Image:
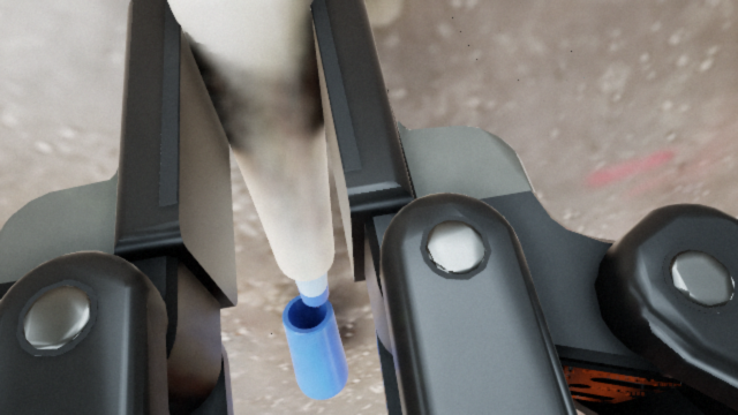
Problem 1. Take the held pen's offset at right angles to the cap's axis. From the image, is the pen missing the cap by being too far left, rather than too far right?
No

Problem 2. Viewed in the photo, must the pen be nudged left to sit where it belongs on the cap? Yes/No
Yes

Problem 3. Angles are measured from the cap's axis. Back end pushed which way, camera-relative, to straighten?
Away from the camera.

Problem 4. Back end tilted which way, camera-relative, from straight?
Toward the camera.
